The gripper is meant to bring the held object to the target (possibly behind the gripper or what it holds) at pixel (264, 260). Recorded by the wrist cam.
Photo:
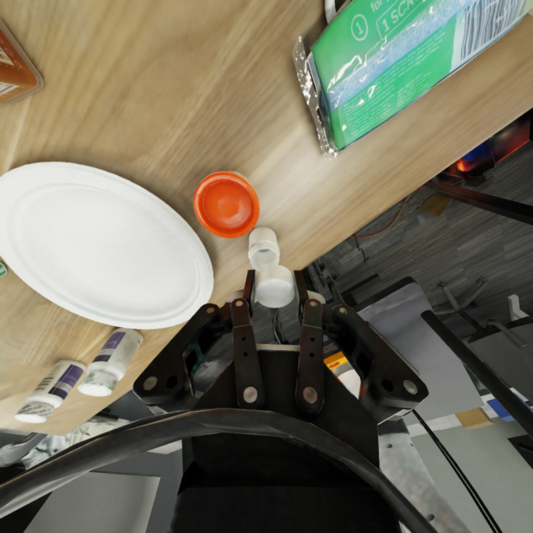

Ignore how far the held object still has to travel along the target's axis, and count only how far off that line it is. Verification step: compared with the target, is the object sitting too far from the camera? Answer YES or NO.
YES

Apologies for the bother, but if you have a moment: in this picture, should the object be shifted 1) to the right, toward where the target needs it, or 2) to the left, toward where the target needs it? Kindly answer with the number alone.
2

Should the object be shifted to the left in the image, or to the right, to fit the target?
It should be shifted to the left.

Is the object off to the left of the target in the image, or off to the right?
It's off to the right.
